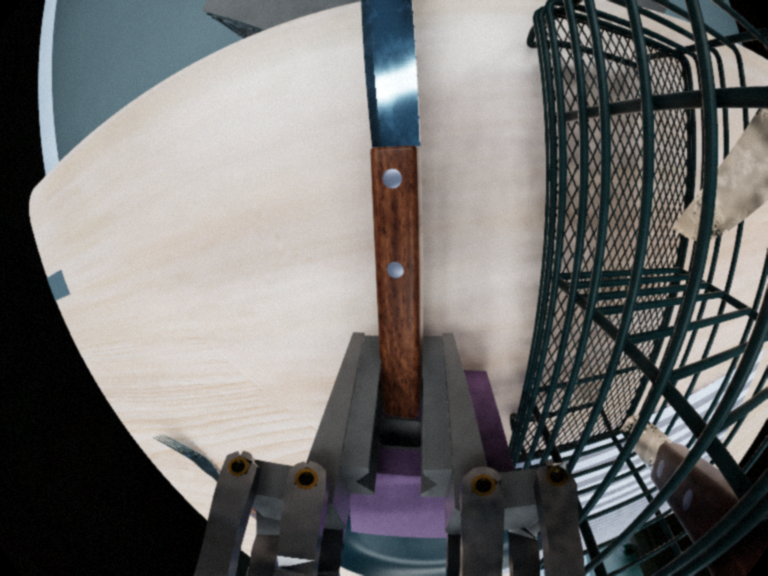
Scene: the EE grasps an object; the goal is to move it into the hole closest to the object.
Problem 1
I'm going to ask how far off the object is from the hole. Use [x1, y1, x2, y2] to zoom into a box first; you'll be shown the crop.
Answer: [300, 300, 530, 530]
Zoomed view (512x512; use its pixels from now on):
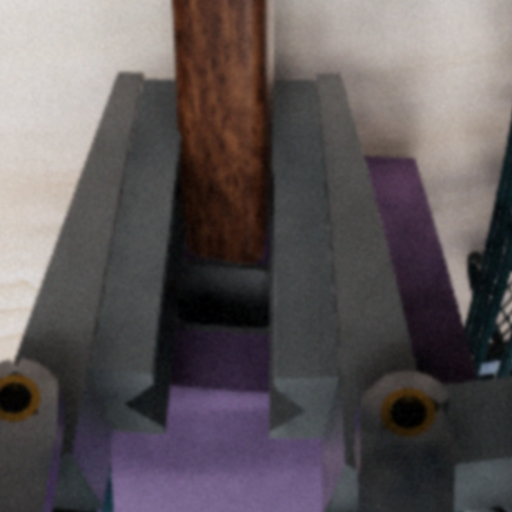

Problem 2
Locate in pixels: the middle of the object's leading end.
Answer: [227, 249]

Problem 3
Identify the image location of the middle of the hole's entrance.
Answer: [226, 295]

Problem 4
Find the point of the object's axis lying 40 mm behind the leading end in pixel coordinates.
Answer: [224, 61]

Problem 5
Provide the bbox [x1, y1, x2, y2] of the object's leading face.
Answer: [188, 230, 266, 269]

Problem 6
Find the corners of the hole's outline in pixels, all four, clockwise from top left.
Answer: [178, 263], [277, 270], [278, 329], [170, 321]

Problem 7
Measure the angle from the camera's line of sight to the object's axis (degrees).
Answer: 46 deg

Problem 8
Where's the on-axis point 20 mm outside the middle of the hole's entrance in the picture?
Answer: [237, 211]

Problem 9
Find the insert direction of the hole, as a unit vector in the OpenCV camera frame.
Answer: [-0.05, 0.93, 0.37]

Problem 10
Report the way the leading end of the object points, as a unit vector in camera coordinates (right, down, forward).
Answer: [0.04, 0.93, 0.37]

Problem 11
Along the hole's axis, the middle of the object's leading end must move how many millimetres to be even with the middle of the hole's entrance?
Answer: 1.1 mm

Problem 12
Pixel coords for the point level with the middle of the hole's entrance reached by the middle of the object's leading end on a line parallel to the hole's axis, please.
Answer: [227, 253]

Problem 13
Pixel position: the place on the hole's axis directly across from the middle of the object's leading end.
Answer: [227, 291]

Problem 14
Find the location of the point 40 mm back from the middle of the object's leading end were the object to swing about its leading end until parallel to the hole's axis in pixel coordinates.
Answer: [248, 62]

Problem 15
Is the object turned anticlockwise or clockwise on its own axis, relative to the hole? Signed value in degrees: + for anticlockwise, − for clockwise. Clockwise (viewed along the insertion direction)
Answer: -11

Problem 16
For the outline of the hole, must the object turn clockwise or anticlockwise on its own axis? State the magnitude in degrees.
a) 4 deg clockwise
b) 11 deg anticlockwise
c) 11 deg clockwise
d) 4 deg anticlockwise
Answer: b

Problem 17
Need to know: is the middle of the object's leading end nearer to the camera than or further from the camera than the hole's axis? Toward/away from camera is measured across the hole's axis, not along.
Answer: further

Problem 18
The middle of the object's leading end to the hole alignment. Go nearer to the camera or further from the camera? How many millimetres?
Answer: nearer, 10.7 mm

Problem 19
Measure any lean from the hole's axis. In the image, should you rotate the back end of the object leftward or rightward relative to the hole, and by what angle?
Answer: Rightward, 5°

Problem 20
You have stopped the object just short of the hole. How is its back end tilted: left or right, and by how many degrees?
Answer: Left, 5°

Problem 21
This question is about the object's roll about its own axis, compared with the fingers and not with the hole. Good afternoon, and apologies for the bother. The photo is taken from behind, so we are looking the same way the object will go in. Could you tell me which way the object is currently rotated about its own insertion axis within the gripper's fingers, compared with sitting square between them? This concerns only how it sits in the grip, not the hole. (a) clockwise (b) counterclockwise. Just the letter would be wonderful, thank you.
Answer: a

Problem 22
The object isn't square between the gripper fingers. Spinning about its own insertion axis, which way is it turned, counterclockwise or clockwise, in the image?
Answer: clockwise
